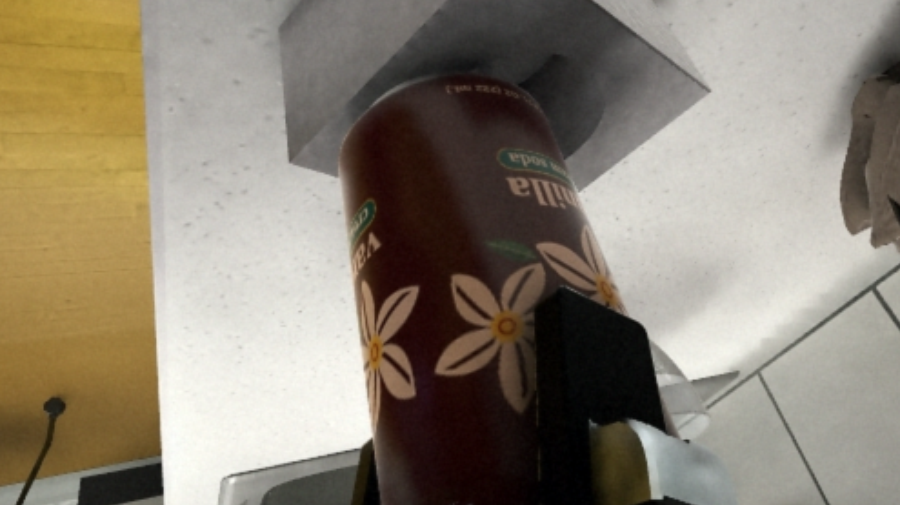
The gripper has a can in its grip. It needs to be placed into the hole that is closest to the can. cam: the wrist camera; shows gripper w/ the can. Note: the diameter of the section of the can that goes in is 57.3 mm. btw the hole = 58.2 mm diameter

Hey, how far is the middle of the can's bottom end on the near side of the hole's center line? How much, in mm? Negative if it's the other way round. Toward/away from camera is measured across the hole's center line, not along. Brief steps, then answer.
Leading end at (441, 130), hole at (513, 126)
Gap along the axis ≈ 1.4 mm
Pushed straight in, it lands at (440, 126)
Its miss has a component of 22.6 px to the near side
Scale that way ≈ 2.17 px/mm
Offset = 22.6 / 2.17 = 10.4 mm
=> +10.4
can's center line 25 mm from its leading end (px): (460, 202)
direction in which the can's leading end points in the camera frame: [-0.29, -0.73, 0.62]
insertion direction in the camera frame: [-0.29, -0.73, 0.61]
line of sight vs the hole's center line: 52°
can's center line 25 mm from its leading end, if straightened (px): (461, 202)
